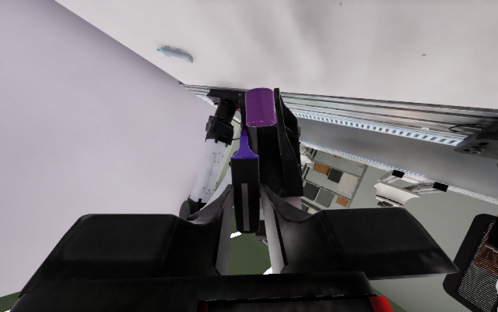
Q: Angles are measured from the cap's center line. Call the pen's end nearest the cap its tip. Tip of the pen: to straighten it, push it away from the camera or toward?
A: Away

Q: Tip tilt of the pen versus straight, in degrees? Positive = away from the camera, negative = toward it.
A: -10°

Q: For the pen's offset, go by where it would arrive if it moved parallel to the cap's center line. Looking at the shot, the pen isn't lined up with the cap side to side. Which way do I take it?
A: Right

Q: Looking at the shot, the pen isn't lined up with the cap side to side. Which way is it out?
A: Left

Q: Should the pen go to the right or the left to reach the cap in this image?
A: The right
